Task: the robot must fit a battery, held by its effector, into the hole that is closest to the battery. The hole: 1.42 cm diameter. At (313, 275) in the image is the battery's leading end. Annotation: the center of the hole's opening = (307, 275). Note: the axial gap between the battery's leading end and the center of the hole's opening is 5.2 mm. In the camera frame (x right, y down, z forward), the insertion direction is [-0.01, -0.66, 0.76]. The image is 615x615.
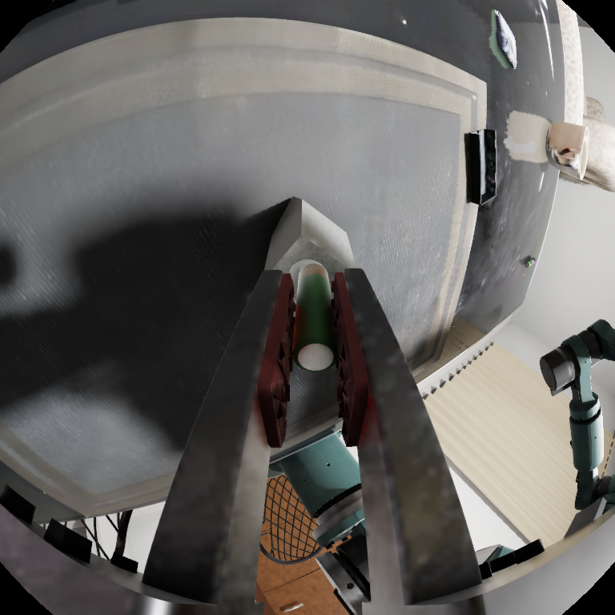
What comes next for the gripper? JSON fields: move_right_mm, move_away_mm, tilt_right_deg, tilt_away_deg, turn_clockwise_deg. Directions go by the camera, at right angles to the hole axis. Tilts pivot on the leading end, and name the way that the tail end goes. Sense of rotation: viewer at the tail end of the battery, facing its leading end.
{"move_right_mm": -2.1, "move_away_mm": 3.8, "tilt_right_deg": 1, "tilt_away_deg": 11, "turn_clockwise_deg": 0}
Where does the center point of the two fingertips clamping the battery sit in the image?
(313, 300)
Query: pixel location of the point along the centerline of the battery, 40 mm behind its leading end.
(315, 345)
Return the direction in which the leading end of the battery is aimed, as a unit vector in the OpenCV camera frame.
[0.01, -0.50, 0.86]
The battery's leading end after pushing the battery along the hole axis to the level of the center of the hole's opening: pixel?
(312, 267)
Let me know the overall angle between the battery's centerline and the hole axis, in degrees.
11 degrees
